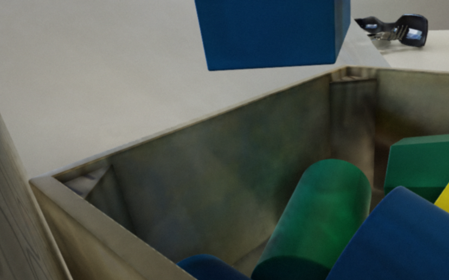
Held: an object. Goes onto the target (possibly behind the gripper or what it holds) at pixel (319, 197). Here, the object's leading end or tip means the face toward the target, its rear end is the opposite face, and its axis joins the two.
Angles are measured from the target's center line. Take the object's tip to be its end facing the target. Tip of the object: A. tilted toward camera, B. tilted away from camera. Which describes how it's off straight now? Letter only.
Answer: B
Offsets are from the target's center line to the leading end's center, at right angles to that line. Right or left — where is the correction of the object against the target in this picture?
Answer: Right
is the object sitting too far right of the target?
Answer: no
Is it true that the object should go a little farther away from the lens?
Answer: No
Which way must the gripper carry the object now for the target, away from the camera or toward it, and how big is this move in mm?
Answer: Toward the camera, 9 mm.
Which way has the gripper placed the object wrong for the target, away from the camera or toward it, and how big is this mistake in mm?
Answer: Away from the camera, 9 mm.
